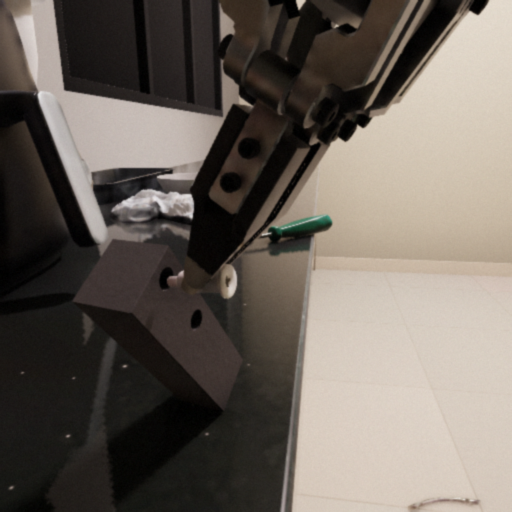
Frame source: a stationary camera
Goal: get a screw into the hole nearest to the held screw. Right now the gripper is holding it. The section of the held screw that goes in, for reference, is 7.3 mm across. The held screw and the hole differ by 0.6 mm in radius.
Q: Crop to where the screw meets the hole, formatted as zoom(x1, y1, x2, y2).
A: zoom(120, 240, 230, 350)
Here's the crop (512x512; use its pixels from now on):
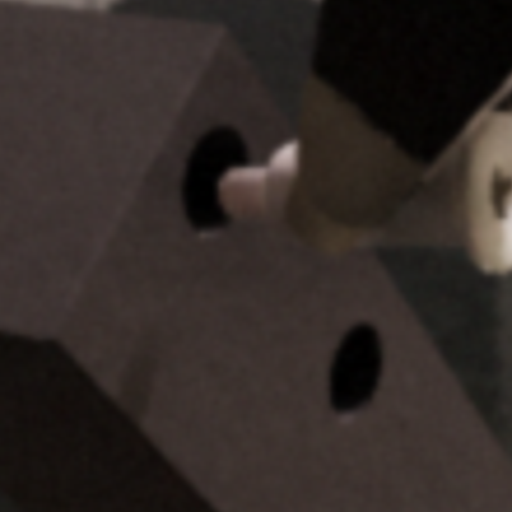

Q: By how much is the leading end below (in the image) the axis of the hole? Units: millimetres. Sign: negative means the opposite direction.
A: 0.8

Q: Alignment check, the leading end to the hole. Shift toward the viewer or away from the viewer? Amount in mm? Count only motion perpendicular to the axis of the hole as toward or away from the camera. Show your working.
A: Leading end at (230, 193), hole at (217, 181)
Gap along the axis ≈ 2.7 mm
Pushed straight in, it lands at (200, 188)
Its miss has a component of 15.3 px toward the viewer
Scale that way ≈ 7.85 px/mm
Offset = 15.3 / 7.85 = 1.9 mm
So: away, 1.9 mm

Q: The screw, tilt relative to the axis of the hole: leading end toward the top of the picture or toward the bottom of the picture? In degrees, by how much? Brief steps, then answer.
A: Leading end at (230, 193)
20 mm back along its center line: (466, 192)
If it were straight, that would be at (468, 230)
The difference has a component of 37.2 px toward the top of the picture
At about 14.43 px/mm, that's 37.2 / 14.43 = 2.6 mm
Its tail end leans asin(2.6 / 20) = 7° that way, so its leading end points toward the bottom of the picture
So: down, 7°

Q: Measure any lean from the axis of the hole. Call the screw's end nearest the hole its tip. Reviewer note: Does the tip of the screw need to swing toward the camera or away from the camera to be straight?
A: The tip needs to swing 3° toward the camera.

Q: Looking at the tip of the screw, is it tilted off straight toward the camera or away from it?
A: Away

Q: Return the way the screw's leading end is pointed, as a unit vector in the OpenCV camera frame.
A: [-0.90, 0.03, 0.43]
